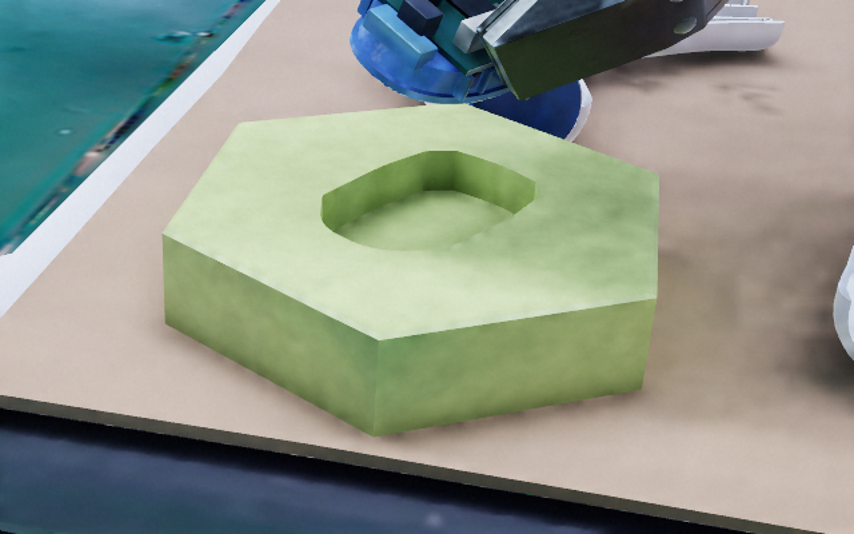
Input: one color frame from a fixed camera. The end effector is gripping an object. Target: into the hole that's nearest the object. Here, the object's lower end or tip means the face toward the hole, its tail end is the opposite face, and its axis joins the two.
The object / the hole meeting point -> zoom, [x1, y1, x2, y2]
[220, 0, 590, 370]
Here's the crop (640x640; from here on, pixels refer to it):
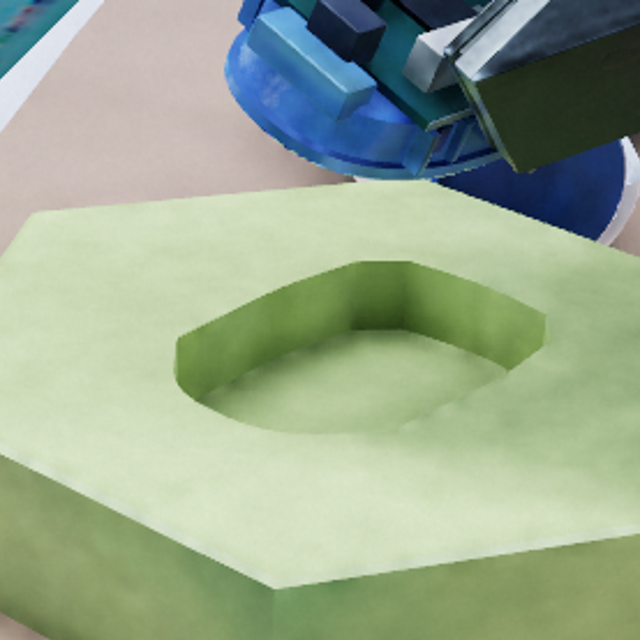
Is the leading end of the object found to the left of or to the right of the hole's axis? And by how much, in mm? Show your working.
Lower end at (387, 95), hole at (358, 345)
Gap along the axis ≈ 31.8 mm
Pushed straight in, it lands at (369, 335)
Its miss has a component of 10.7 px to the right
Scale that way ≈ 8.06 px/mm
Offset = 10.7 / 8.06 = 1.3 mm
So: right, 1.3 mm
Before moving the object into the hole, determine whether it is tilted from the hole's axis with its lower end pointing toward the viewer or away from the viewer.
away
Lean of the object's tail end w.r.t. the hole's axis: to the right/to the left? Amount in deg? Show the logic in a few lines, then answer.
Lower end at (387, 95)
10 mm back along its center line: (417, 27)
If it were straight, that would be at (393, 13)
The difference has a component of 25.1 px to the right
At about 8.63 px/mm, that's 25.1 / 8.63 = 2.9 mm
Its tail end leans asin(2.9 / 10) = 17° that way, so its lower end points to the left
So: right, 17 degrees
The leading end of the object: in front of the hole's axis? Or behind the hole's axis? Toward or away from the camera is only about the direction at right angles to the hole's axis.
behind
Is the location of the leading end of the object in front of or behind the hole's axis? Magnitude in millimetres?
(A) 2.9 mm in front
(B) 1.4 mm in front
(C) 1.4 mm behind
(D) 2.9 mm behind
D
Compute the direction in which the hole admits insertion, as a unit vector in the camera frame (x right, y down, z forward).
[-0.06, 0.87, 0.49]
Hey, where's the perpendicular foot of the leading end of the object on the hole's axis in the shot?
(375, 102)
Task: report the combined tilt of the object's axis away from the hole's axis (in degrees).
21 degrees
